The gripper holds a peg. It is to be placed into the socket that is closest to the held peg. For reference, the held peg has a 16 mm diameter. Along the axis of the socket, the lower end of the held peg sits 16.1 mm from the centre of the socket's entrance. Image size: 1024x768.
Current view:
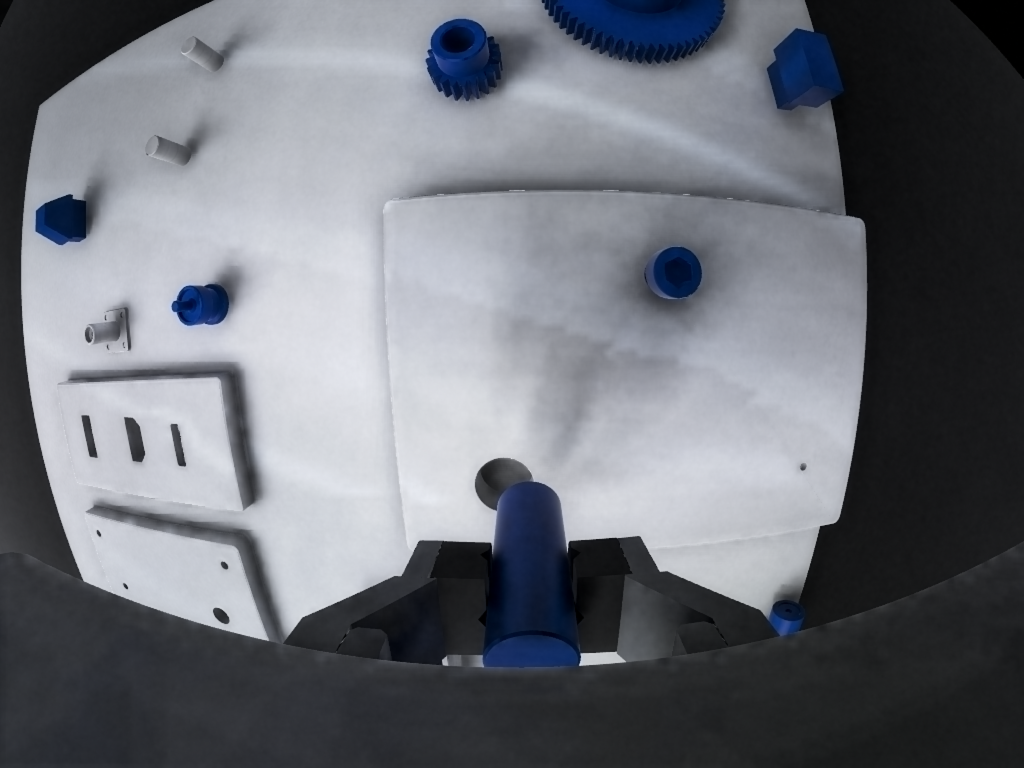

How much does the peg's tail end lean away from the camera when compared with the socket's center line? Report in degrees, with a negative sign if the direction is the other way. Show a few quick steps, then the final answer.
If it were straight, the peg would be seen about 26° from end-on
It's seen about 32° from end-on
Its tail end leans 32 - 26 = 6° further from the camera, so its leading end points nearer to the camera
=> 6
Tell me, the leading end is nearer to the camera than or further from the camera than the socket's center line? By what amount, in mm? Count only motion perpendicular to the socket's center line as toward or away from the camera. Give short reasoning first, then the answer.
Leading end at [529, 507], socket at [504, 485]
Gap along the axis ≈ 16.1 mm
Pushed straight in, it lands at [529, 483]
Its miss has a component of 3.7 px nearer to the camera
Scale that way ≈ 3.2 px/mm
Offset = 3.7 / 3.2 = 1.2 mm
=> Nearer, 1.2 mm
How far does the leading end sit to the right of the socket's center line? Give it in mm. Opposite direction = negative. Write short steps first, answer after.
Leading end at [529, 507], socket at [504, 485]
Gap along the axis ≈ 16.1 mm
Pushed straight in, it lands at [529, 483]
Its miss has a component of 24.4 px to the right
Scale that way ≈ 3.51 px/mm
Offset = 24.4 / 3.51 = 7.0 mm
=> 7.0
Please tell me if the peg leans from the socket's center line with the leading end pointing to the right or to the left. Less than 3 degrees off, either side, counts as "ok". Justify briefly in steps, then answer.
Leading end at [529, 507]
30 mm back along its center line: [530, 588]
If it were straight, that would be at [529, 575]
The difference has a component of 2.3 px to the right
At about 5.18 px/mm, that's 2.3 / 5.18 = 0.4 mm
Its tail end leans asin(0.4 / 30) = 1° that way, so its leading end points to the left
=> ok
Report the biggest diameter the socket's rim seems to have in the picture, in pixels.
59 px
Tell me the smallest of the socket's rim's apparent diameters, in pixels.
53 px
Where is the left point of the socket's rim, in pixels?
[475, 483]
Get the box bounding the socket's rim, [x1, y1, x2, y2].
[475, 458, 533, 511]
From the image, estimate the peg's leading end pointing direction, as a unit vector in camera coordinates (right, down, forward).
[0.02, -0.29, 0.96]
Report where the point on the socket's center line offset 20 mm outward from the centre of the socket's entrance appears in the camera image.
[500, 517]
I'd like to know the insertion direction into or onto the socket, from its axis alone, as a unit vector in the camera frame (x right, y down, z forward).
[0.03, -0.18, 0.98]
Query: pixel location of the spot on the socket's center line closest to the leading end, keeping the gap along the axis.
[501, 510]
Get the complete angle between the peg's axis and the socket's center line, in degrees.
6 degrees
